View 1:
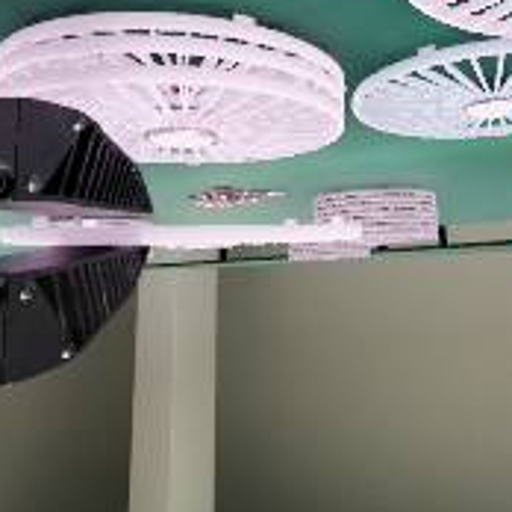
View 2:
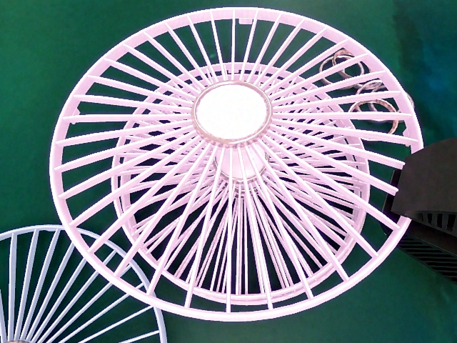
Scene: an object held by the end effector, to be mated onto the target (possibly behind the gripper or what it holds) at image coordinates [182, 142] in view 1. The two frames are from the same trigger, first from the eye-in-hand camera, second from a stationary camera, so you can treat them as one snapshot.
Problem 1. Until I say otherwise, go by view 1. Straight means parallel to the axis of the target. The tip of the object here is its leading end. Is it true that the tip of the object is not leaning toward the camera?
No
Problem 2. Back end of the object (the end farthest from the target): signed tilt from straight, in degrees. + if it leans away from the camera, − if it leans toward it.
5°
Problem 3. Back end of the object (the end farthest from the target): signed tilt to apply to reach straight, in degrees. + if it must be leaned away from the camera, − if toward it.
-5°
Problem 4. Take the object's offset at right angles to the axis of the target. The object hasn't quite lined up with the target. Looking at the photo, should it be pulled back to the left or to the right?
It should be pulled back to the left.
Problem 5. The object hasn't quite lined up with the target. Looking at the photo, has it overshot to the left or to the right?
It has overshot to the right.
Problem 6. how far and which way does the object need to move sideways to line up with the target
6.7 mm left
